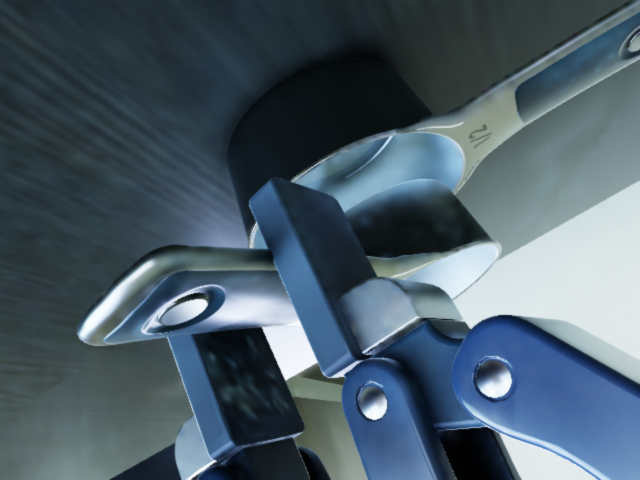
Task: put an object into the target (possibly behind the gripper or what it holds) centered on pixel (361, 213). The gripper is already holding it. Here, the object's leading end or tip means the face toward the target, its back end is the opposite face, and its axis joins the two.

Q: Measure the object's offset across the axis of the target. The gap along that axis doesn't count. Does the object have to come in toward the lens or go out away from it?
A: in
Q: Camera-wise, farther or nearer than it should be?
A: Farther
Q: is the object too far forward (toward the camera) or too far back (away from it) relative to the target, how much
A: too far back, 5 mm
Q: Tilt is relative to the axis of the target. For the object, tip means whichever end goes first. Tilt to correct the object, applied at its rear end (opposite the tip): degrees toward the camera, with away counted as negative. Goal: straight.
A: 4°
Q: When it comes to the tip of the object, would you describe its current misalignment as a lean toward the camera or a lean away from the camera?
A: Toward
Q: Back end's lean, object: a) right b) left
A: a
